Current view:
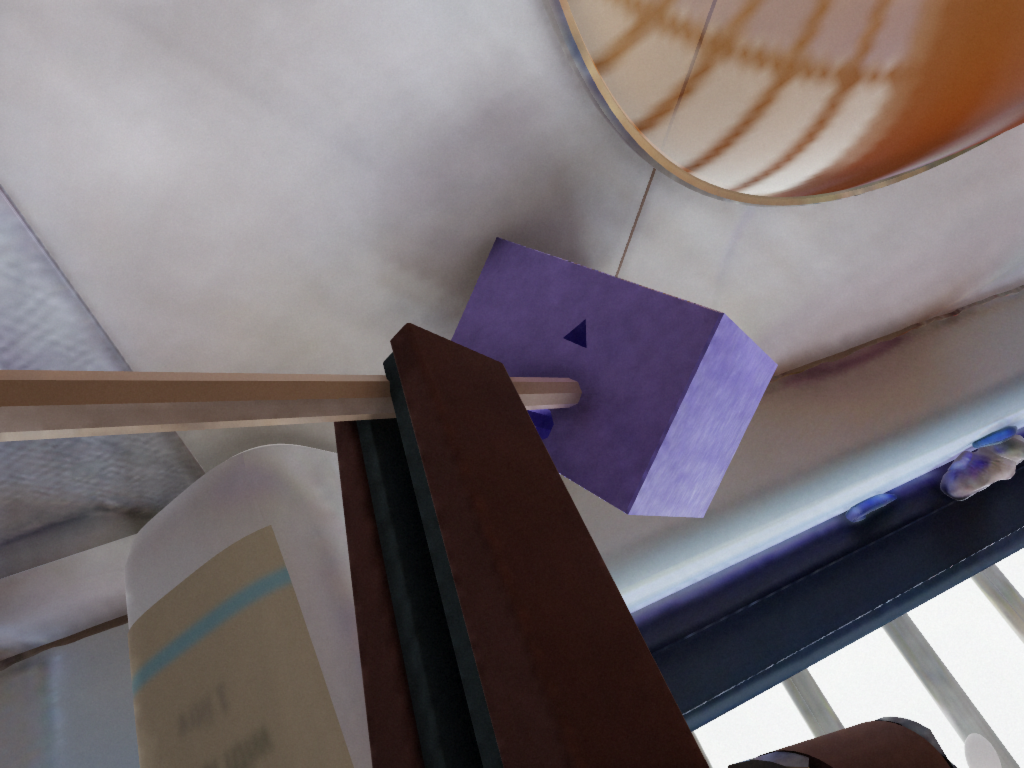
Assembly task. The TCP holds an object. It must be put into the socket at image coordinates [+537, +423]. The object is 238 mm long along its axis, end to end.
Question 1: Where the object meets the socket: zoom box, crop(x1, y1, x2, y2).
crop(510, 300, 730, 520)
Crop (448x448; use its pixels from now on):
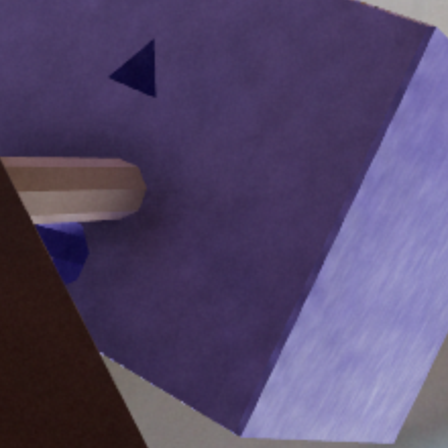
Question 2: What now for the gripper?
Swing the object's back end 10 degrees up in the image and 5 degrees farther from the camera, pivoting on its leading end. Shift the object 0.009 m down in the image and 0.008 m farther from the camera. Then push it straight in.
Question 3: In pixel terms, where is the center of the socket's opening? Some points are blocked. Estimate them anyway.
[56, 251]
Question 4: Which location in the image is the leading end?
[119, 188]
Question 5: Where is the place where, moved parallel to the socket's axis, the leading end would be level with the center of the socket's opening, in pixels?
[134, 194]
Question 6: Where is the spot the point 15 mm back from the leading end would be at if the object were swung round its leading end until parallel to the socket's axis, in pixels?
[47, 163]
